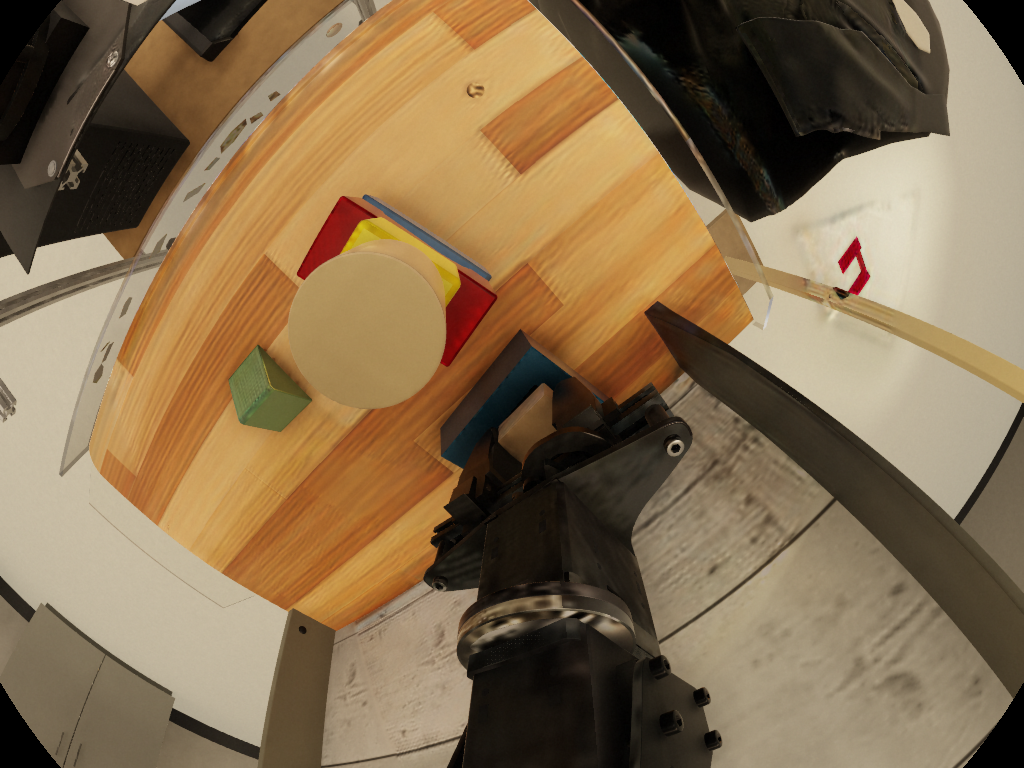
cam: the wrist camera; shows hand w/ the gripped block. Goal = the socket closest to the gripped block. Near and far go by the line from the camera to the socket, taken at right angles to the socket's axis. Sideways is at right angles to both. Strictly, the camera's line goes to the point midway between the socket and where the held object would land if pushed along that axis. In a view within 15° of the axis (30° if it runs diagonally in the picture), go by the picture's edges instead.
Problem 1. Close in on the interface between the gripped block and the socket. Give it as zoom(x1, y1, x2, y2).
zoom(490, 330, 670, 510)
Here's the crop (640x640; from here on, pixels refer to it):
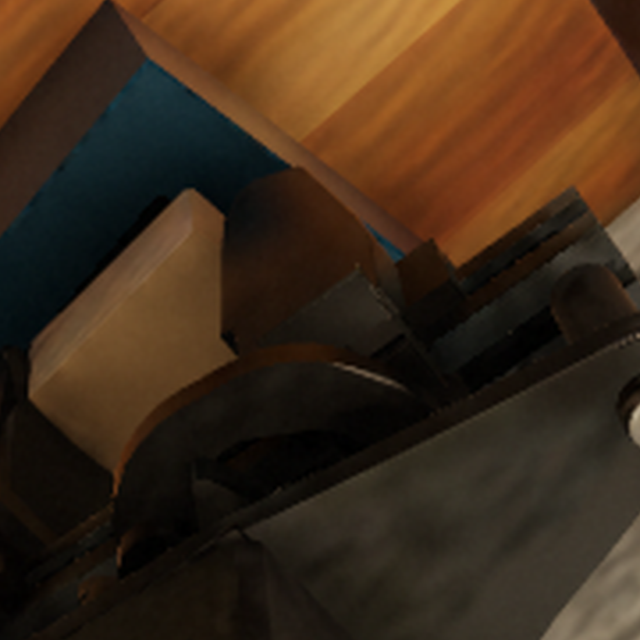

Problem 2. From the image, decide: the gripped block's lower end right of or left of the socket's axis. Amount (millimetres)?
Right, 3.1 mm

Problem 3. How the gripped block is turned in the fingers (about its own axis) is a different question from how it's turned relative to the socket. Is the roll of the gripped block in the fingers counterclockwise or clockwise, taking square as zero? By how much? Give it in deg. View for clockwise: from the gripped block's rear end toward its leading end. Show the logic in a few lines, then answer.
Across its leading end, its midline runs from (113, 413) to (277, 258)
Square in the fingers, that would run from (101, 402) to (288, 270)
So it's rolled about 8° counterclockwise
=> Counterclockwise, 8°

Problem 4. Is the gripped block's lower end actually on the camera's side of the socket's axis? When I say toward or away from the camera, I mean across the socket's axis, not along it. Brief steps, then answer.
Leading end at (193, 338), socket at (171, 347)
Gap along the axis ≈ 5.5 mm
Pushed straight in, it lands at (183, 317)
Its miss has a component of 22.6 px towards the camera
Scale that way ≈ 6.58 px/mm
Offset = 22.6 / 6.58 = 3.4 mm
=> Yes

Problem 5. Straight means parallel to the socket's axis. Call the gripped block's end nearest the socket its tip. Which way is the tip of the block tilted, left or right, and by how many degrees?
Right, 10 degrees

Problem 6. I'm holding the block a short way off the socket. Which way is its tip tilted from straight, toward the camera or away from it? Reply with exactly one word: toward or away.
away

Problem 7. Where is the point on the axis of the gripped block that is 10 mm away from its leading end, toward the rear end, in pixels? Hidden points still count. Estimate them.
(196, 377)

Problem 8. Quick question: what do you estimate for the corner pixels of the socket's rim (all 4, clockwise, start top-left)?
(159, 192), (335, 318), (181, 485), (1, 377)

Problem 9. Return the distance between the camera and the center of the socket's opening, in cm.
18.8 cm

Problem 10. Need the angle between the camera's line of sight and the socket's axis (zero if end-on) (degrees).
33°

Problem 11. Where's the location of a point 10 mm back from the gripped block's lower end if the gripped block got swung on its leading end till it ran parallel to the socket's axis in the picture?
(212, 378)

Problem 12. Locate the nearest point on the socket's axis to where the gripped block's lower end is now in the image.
(180, 369)
